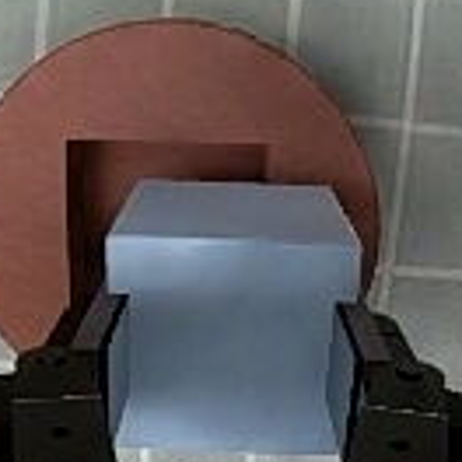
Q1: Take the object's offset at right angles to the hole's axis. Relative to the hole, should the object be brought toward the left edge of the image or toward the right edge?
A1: It should be brought toward the left edge.
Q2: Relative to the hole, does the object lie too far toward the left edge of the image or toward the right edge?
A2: It lies too far toward the right edge.
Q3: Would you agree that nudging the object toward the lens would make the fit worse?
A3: No
